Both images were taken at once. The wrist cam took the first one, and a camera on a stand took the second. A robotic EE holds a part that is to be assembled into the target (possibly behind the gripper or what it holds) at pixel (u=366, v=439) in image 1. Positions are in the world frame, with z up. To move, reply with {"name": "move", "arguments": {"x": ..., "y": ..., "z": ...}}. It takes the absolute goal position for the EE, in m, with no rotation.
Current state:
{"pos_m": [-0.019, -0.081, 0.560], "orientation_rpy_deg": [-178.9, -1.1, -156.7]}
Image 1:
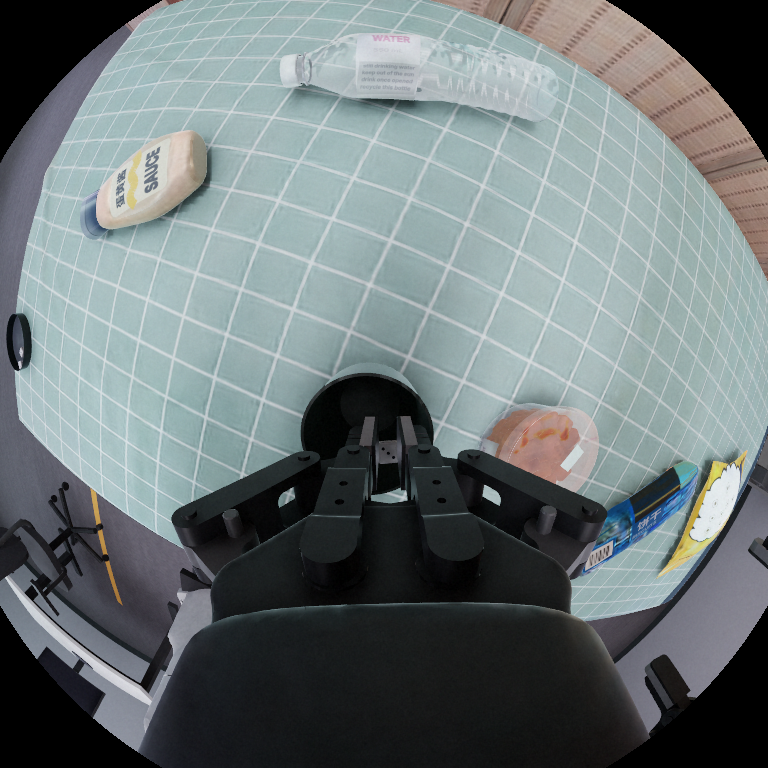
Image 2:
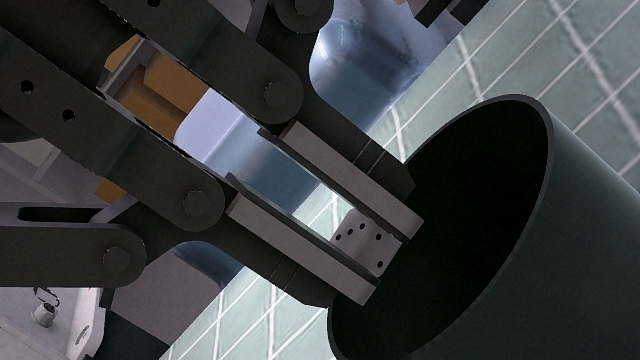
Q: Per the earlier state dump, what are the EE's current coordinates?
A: [-0.019, -0.081, 0.560]
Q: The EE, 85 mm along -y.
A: {"name": "move", "arguments": {"x": -0.019, "y": -0.166, "z": 0.560}}
